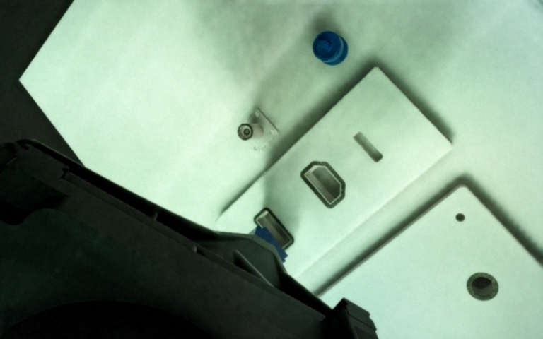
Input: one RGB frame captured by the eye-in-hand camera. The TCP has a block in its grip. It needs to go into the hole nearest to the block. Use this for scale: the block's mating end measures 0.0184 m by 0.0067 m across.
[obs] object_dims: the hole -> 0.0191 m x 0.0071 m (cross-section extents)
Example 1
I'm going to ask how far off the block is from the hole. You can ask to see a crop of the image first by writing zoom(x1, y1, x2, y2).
zoom(210, 170, 320, 280)
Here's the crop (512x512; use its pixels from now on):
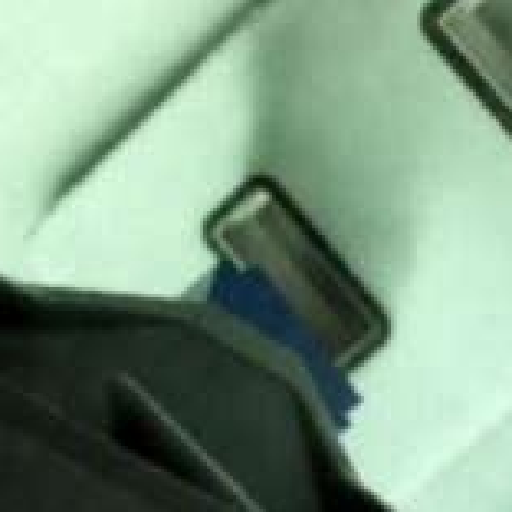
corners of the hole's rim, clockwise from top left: (217, 232), (260, 192), (372, 326), (328, 366)
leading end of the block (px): (288, 349)
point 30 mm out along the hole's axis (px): (187, 347)

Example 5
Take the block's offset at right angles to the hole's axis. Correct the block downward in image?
No

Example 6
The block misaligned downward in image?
Yes

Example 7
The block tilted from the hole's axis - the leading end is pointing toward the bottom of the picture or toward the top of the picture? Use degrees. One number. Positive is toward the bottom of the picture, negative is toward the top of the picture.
3.1
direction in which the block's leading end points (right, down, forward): [0.36, -0.04, 0.93]
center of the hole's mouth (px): (294, 279)
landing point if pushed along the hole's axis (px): (316, 329)

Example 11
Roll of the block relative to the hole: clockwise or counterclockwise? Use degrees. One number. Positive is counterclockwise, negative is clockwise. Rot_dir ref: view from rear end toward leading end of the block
-1.2
